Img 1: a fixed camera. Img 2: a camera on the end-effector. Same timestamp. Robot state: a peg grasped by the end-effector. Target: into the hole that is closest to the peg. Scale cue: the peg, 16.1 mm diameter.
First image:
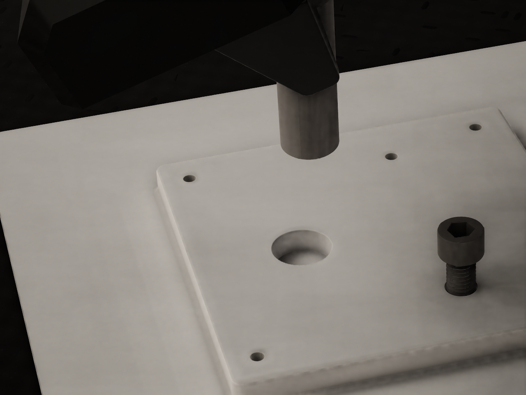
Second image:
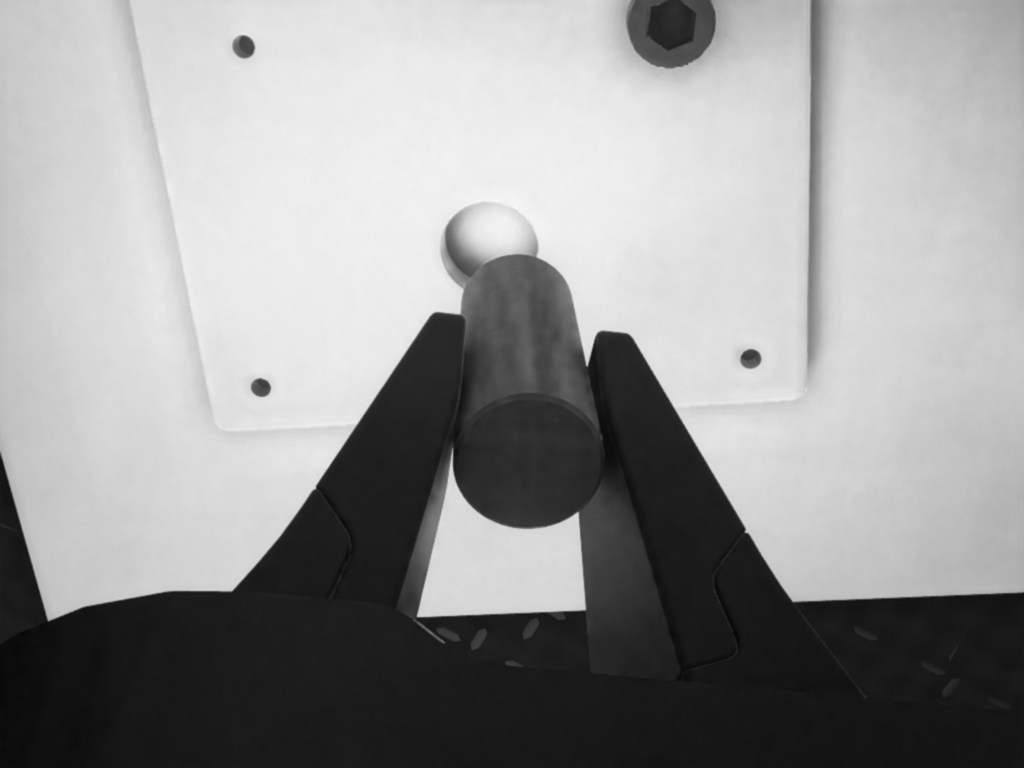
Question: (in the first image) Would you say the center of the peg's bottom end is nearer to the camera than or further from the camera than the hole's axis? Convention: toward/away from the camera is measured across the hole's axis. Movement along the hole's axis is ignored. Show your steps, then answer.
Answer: The first image: leading end at [309, 142], hole at [301, 246]
The second image: leading end at [516, 307], hole at [489, 249]
Let g be the gap along the axis, d the offset away from the first image's camera, and s the offset to the right in the first image
s ≈ 3.9 mm
In the first image it looks 28.2 mm out along the axis: 0.82 g + 0.58 d = 28.2
In the second image it looks 5.9 mm across the axis (right is positive): -0.99 d - 0.12 s = 5.9
Solving: g = 38.9 mm, d = -6.4 mm
=> nearer

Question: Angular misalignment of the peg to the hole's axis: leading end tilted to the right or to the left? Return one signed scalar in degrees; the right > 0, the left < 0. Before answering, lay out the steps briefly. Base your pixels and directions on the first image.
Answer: Leading end at [309, 142]
10 mm back along its center line: [308, 113]
If it were straight, that would be at [308, 111]
The difference has a component of 0.1 px to the right
At about 3.7 px/mm, that's 0.1 / 3.7 = 0.0 mm
Its back end leans asin(0.0 / 10) = 0° that way
=> 0

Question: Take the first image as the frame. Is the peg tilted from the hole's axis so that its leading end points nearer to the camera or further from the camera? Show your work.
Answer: If it were straight, the peg would be seen about 57° from end-on
It's seen about 53° from end-on
Its back end leans 57 - 53 = 4° nearer to the camera, so its leading end points further from the camera
=> further
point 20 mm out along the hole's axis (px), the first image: [298, 188]
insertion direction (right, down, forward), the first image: [0.06, 0.83, 0.56]
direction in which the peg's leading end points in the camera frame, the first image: [0.06, 0.78, 0.62]
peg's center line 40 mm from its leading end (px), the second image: [526, 427]
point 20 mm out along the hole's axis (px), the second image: [480, 285]
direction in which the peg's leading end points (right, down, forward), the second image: [-0.02, -0.40, 0.92]
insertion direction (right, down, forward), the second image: [0.06, -0.39, 0.92]
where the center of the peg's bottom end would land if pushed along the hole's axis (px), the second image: [528, 233]
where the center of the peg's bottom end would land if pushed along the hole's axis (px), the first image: [316, 259]
